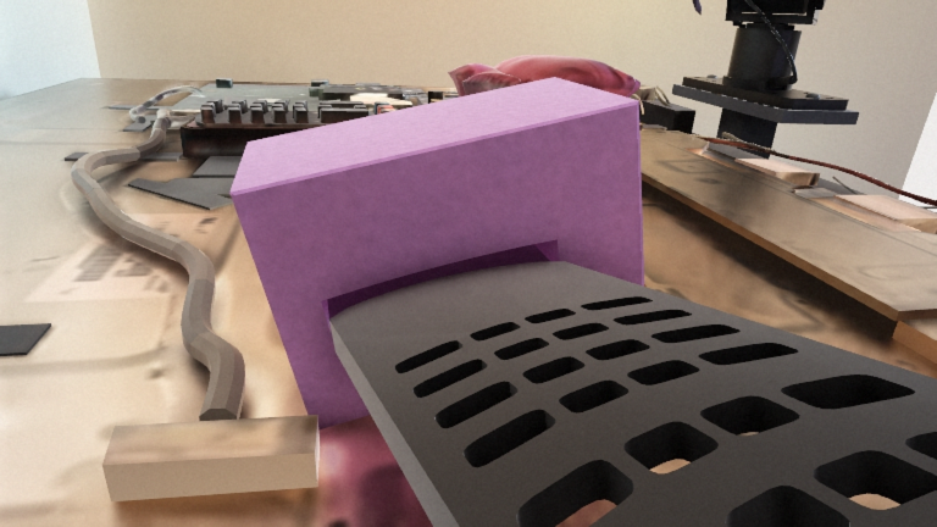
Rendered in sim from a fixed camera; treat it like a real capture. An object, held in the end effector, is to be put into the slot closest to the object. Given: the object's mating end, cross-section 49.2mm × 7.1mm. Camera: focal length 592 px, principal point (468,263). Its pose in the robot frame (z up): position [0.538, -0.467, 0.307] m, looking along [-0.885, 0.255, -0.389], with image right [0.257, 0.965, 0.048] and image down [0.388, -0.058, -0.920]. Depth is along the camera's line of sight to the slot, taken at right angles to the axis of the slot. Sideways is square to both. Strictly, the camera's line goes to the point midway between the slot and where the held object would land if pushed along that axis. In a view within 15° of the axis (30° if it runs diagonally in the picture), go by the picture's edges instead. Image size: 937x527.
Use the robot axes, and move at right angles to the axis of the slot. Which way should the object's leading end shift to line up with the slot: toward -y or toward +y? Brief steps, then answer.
Move to the right ≈ 1.4 mm, along [0.00, 0.89, 0.45]
Move further from the camera ≈ -0.6 mm, along [0.00, 0.45, -0.89]
y: 1.4 × 0.89 + -0.6 × 0.45 = 1.0 mm
Answer: +y

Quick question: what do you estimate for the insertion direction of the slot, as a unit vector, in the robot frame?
[-1.00, 0.00, 0.00]

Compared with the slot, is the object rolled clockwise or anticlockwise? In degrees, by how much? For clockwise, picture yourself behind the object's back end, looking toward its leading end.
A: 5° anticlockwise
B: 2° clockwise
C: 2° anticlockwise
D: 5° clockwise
D

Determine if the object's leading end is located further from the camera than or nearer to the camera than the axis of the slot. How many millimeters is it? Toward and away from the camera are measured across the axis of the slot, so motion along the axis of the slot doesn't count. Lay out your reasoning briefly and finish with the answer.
Leading end at (443,293), slot at (446,283)
Gap along the axis ≈ 2.3 mm
Pushed straight in, it lands at (441,289)
Its miss has a component of 2.7 px further from the camera
Scale that way ≈ 4.2 px/mm
Offset = 2.7 / 4.2 = 0.6 mm
Answer: Further, 0.6 mm

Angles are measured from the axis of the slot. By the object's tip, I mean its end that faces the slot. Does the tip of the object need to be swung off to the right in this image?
Yes.

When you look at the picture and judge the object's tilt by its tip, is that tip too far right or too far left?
The tip is too far left.

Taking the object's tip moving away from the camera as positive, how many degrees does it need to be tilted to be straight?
-8°

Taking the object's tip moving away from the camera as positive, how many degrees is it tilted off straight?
8°

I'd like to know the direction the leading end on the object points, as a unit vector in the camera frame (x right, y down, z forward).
[-0.38, -0.17, 0.91]

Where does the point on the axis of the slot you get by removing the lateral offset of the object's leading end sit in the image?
(448,288)
